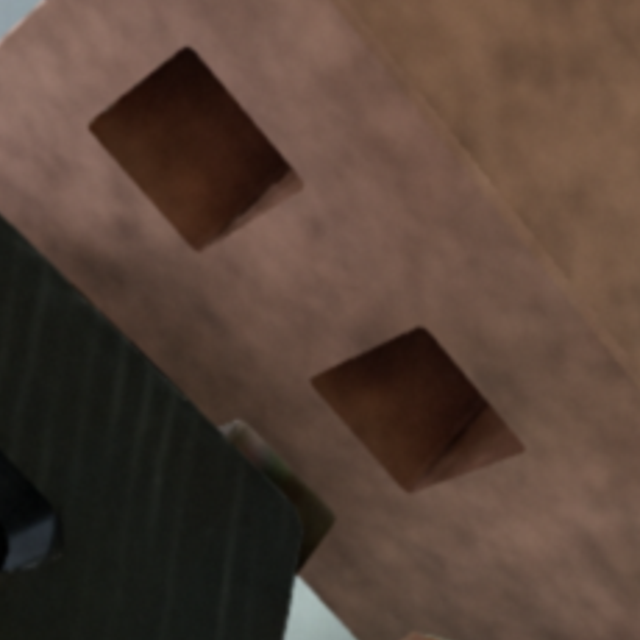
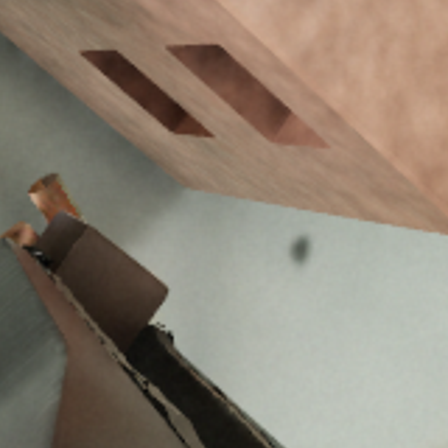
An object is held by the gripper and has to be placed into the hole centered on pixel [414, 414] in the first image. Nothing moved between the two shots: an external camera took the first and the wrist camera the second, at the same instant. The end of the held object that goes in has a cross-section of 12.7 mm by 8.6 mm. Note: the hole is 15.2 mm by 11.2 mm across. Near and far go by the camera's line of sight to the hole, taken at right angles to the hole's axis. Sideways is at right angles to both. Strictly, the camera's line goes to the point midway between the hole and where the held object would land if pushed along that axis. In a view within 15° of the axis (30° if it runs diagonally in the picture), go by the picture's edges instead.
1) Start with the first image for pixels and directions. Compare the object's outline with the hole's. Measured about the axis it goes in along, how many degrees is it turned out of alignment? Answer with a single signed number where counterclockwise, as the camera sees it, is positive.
-3 degrees
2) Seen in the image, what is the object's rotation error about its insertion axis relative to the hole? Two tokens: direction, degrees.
clockwise 3
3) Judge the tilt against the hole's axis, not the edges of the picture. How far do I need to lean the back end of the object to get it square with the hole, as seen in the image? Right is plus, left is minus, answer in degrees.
-4°
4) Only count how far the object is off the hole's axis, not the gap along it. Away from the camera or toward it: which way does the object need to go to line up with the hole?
away
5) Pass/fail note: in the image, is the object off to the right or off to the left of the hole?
Off to the left
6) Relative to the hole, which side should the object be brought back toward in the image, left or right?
Right
